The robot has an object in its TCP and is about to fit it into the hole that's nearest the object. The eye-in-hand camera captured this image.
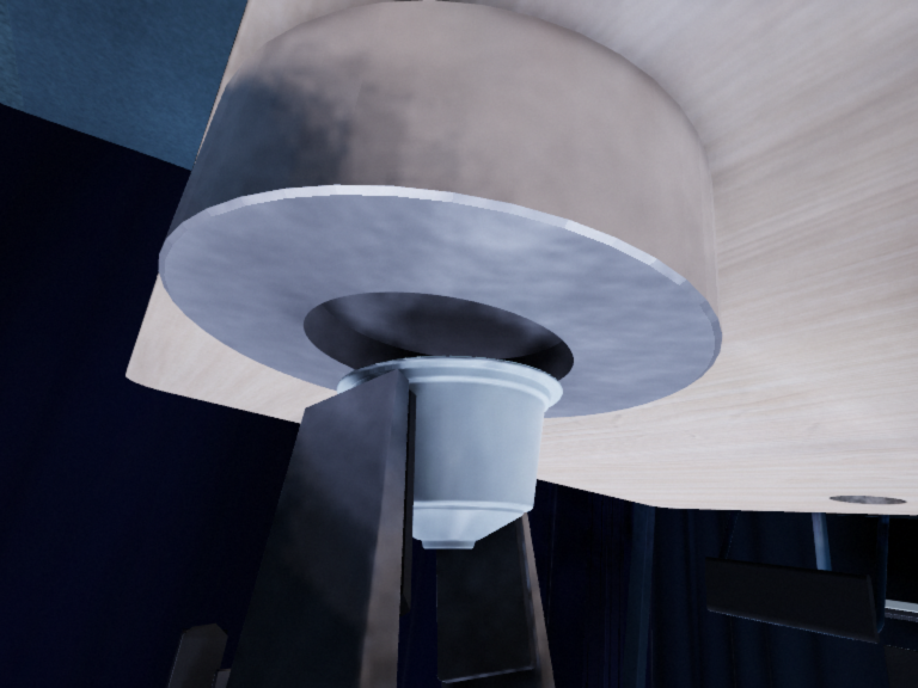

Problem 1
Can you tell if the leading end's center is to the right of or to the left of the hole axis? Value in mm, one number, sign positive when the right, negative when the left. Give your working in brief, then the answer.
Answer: Leading end at [450, 390], hole at [438, 354]
Gap along the axis ≈ 4.1 mm
Pushed straight in, it lands at [452, 374]
Its miss has a component of 16.7 px to the right
Scale that way ≈ 4.21 px/mm
Offset = 16.7 / 4.21 = 4.0 mm
Final answer: +4.0
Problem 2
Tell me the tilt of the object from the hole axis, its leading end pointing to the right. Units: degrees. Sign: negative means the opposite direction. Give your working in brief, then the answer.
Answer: Leading end at [450, 390]
30 mm back along its center line: [448, 518]
If it were straight, that would be at [432, 517]
The difference has a component of 16.1 px to the right
At about 4.44 px/mm, that's 16.1 / 4.44 = 3.6 mm
Its back end leans asin(3.6 / 30) = 7° that way, so its leading end points to the left
Final answer: -7
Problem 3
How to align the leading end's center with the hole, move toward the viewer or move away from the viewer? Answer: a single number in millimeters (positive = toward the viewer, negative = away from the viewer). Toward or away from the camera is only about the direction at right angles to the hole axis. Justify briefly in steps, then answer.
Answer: Leading end at [450, 390], hole at [438, 354]
Gap along the axis ≈ 4.1 mm
Pushed straight in, it lands at [452, 374]
Its miss has a component of 17.9 px away from the viewer
Scale that way ≈ 1.34 px/mm
Offset = 17.9 / 1.34 = 13.4 mm
Final answer: +13.4
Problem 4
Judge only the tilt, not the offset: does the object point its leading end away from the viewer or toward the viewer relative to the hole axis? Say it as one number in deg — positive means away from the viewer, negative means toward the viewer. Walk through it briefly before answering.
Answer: If it were straight, the object would be seen about 74° from end-on
It's seen about 73° from end-on
Its back end leans 74 - 73 = 1° toward the viewer, so its leading end points away from the viewer
Final answer: +1
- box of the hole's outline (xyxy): [304, 292, 572, 393]
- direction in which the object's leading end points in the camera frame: [0.00, -0.93, 0.37]
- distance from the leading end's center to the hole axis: 13.9 mm
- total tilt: 7°
